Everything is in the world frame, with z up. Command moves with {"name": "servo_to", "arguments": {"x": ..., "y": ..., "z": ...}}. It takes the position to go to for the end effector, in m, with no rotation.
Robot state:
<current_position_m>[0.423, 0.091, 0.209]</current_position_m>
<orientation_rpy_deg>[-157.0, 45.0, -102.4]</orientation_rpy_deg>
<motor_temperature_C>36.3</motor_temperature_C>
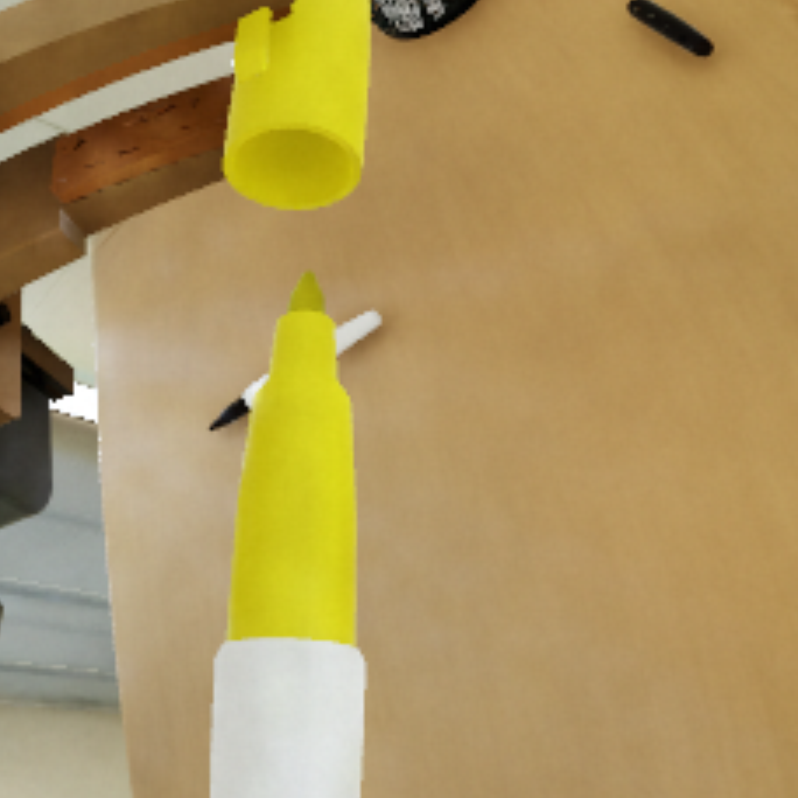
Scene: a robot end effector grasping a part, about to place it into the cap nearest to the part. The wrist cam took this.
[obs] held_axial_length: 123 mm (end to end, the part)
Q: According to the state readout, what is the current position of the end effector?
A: [0.423, 0.091, 0.209]
